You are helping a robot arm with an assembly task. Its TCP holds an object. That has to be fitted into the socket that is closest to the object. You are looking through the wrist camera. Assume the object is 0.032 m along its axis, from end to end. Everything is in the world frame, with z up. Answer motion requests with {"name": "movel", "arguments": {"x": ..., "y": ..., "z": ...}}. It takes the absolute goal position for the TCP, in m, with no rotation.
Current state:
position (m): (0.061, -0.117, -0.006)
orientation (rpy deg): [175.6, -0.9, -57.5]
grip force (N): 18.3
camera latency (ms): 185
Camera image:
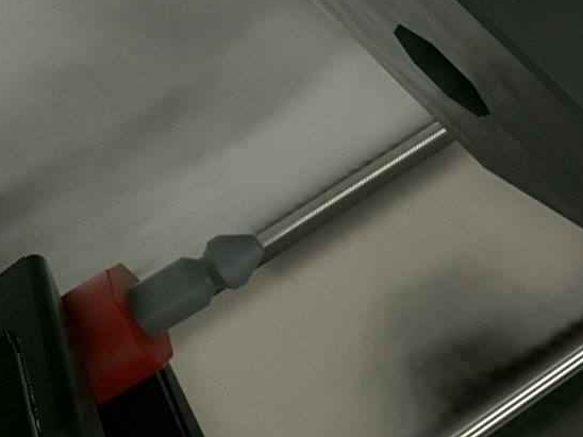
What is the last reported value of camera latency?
185 ms
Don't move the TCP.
{"name": "movel", "arguments": {"x": 0.061, "y": -0.117, "z": -0.006}}
